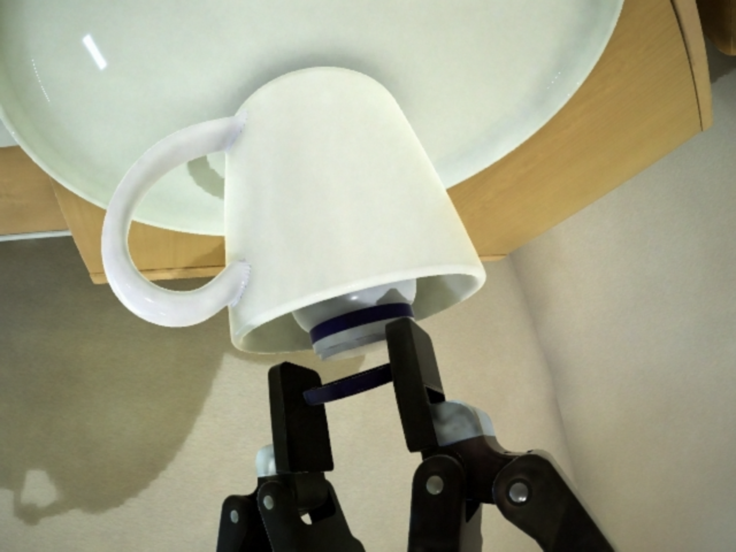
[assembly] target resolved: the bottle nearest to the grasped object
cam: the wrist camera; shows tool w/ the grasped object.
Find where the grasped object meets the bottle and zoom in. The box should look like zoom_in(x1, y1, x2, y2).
zoom_in(160, 240, 430, 510)
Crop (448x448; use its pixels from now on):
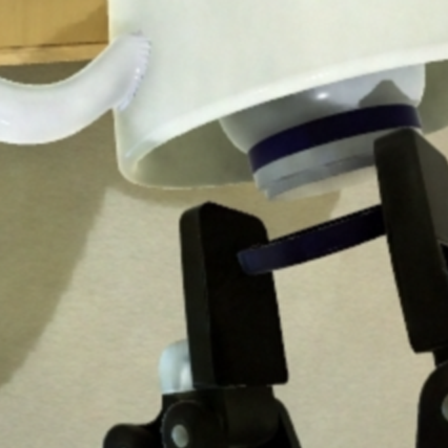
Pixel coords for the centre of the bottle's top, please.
[345, 182]
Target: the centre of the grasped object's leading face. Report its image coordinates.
[331, 221]
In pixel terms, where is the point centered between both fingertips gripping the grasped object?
[308, 176]
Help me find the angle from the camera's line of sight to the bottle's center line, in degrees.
85 degrees
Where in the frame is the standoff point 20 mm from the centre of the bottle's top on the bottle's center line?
[370, 270]
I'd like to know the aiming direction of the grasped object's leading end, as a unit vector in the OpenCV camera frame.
[-0.32, -0.92, 0.23]
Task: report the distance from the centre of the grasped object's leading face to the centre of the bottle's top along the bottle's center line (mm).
7.9 mm
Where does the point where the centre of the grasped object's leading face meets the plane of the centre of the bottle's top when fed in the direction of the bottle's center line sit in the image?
[321, 183]
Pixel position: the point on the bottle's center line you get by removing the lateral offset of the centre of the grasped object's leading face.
[355, 216]
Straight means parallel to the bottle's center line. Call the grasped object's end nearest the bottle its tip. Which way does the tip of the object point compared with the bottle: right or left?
Left
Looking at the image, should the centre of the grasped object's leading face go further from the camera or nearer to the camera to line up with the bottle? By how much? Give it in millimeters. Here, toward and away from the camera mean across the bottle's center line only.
Hard to tell from this view: probably between 0.0 mm and 18.0 mm further. I'd look again from closer, or from another side.
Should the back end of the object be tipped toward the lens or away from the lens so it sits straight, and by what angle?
Toward the lens, 3°
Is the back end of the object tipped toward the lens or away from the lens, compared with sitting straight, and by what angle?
Away from the lens, 3°
